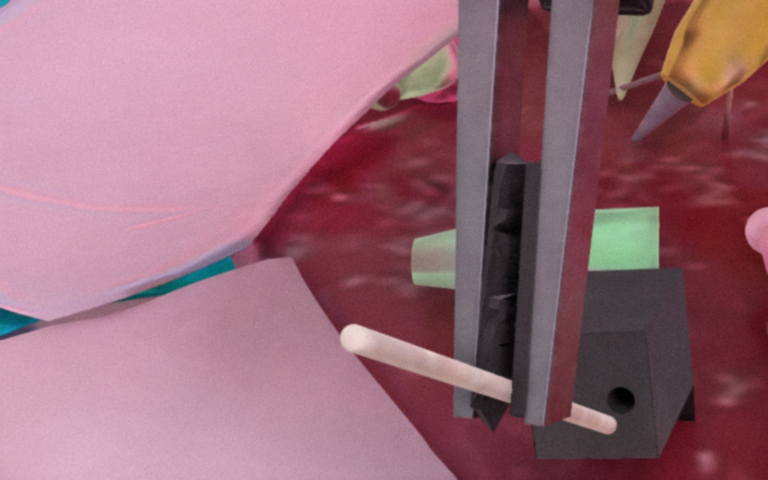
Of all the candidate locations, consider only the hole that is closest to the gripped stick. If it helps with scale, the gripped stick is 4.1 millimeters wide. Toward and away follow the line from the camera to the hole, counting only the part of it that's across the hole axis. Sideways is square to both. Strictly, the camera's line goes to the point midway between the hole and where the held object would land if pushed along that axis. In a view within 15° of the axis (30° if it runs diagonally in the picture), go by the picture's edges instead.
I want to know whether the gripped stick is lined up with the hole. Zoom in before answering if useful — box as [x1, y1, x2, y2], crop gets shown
[550, 350, 680, 480]
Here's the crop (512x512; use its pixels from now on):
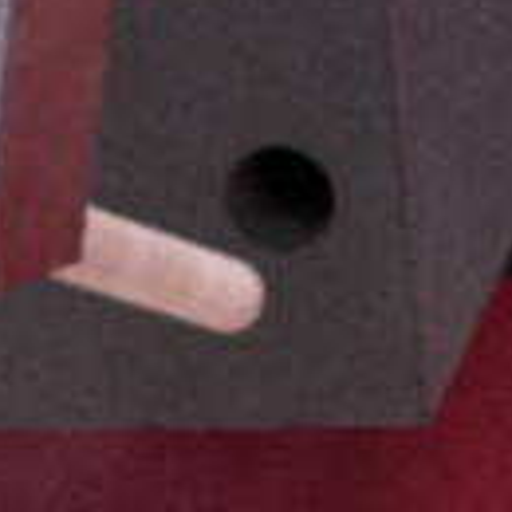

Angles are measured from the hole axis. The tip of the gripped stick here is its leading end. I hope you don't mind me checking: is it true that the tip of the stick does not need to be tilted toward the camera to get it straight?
No

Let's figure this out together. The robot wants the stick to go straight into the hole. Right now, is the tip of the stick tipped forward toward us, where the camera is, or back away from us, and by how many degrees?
Back away from us, 22 degrees.

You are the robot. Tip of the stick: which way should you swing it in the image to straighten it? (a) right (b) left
b

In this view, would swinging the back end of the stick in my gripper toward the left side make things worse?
Yes

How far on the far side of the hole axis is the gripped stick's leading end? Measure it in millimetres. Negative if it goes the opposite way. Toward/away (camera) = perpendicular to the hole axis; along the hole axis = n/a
0

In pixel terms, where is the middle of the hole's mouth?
[279, 199]

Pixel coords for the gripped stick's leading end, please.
[230, 296]

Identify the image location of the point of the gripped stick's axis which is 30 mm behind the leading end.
[112, 256]

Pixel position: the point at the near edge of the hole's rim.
[304, 154]

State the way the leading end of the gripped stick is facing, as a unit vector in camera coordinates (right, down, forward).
[0.32, 0.16, 0.94]

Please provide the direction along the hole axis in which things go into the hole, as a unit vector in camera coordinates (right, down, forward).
[0.30, -0.28, 0.91]

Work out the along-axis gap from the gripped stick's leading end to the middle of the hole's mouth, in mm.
15 mm

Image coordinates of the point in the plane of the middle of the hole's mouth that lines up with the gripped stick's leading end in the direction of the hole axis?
[281, 203]
